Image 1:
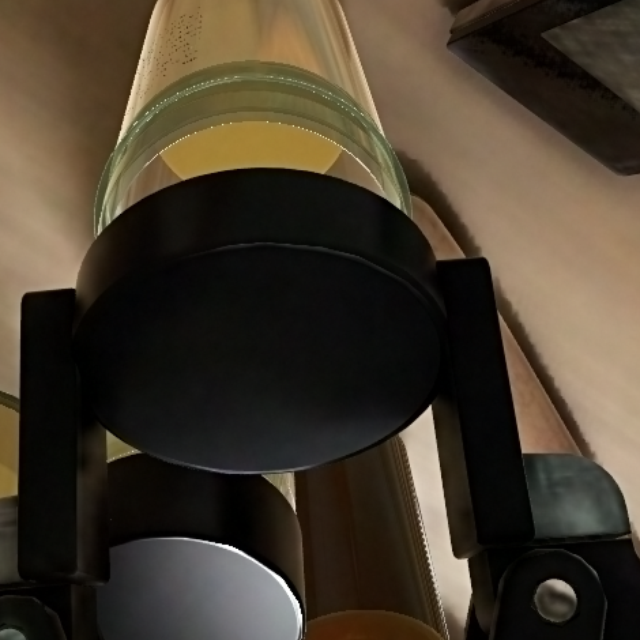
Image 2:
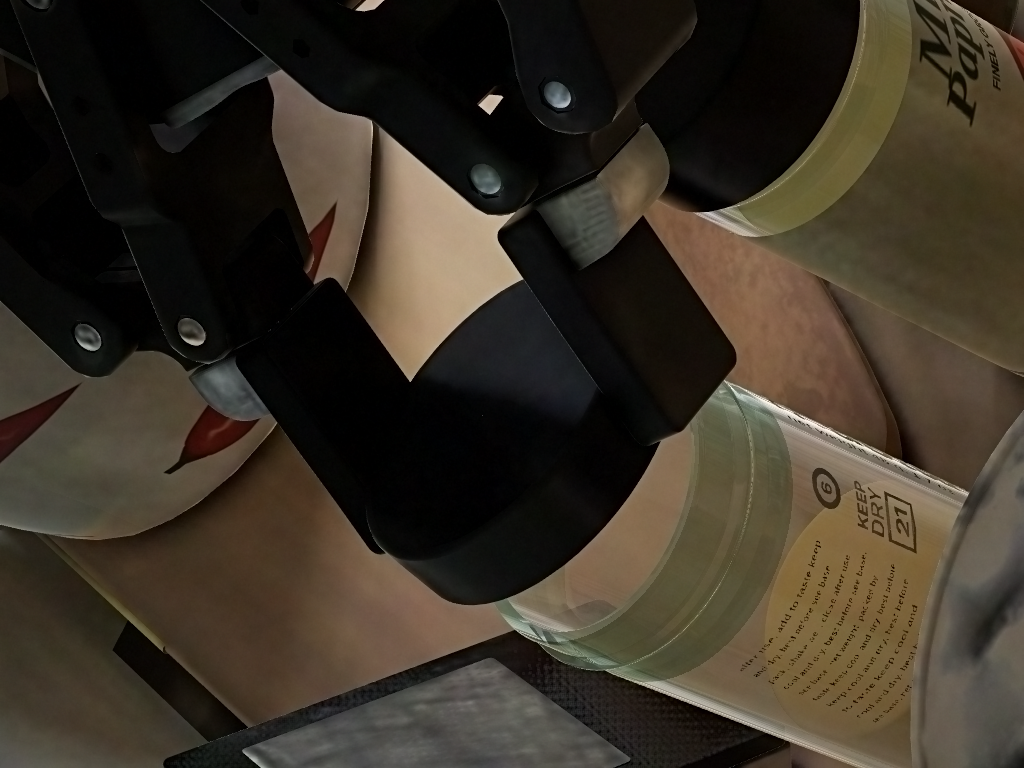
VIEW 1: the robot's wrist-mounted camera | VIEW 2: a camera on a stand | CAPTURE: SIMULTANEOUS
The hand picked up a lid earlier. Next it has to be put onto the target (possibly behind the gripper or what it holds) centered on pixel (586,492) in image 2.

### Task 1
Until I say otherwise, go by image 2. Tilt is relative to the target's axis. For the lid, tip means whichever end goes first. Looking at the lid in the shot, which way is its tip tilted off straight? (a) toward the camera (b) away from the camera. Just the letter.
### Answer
a
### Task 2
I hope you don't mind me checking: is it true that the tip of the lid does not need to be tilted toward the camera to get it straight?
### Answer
Yes
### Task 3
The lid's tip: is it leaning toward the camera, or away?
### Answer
toward
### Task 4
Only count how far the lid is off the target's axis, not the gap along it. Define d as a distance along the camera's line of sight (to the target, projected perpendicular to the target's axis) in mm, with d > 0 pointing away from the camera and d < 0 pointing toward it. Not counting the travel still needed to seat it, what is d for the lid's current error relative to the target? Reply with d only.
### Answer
2.0
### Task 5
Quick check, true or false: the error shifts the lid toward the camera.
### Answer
False
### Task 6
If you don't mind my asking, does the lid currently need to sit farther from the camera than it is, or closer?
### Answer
closer
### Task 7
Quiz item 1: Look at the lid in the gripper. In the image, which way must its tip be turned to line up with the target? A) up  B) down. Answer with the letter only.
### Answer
A
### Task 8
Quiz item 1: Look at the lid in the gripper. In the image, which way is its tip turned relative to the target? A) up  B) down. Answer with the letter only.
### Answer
B
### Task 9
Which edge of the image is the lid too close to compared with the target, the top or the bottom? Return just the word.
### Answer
top
